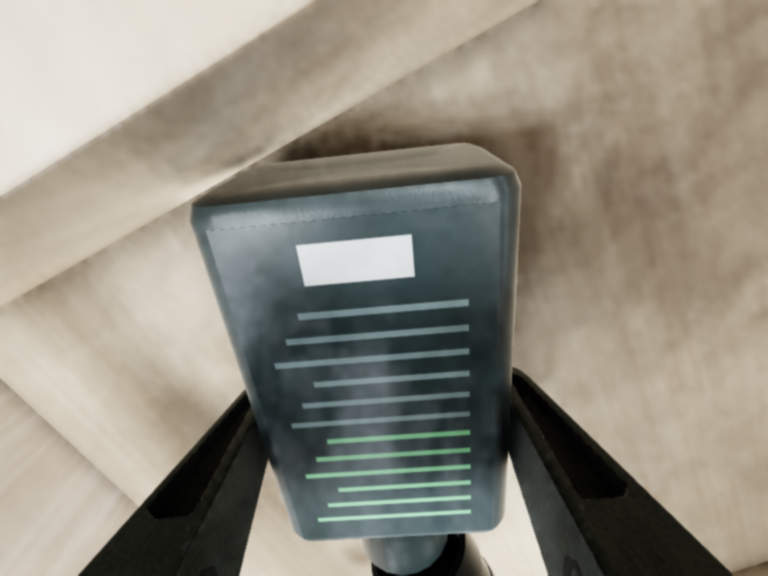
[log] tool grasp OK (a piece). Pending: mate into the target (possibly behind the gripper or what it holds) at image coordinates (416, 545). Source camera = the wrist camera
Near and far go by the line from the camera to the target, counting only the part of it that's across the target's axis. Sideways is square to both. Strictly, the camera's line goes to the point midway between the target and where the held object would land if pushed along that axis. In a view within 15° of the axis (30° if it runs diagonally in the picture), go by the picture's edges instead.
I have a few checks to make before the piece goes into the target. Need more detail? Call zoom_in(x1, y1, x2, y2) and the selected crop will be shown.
zoom_in(190, 206, 560, 576)
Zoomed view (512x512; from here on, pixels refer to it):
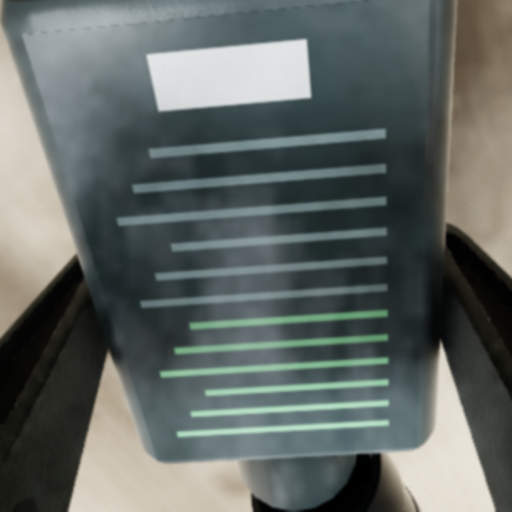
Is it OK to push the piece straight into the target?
No. Swing the piece's tail end 17° left and 14° to the far side, pivoting on its leading end. Move the piece 1.8 mm to the near side. Then slide it straight in.
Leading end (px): (295, 443)
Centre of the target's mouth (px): (313, 469)
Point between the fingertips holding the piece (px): (272, 254)
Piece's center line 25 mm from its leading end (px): (286, 376)
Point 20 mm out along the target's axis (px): (276, 420)
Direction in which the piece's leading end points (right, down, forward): [0.10, 0.89, 0.45]
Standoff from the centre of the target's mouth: 8.6 mm
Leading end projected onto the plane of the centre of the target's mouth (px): (310, 464)
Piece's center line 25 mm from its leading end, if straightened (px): (247, 379)
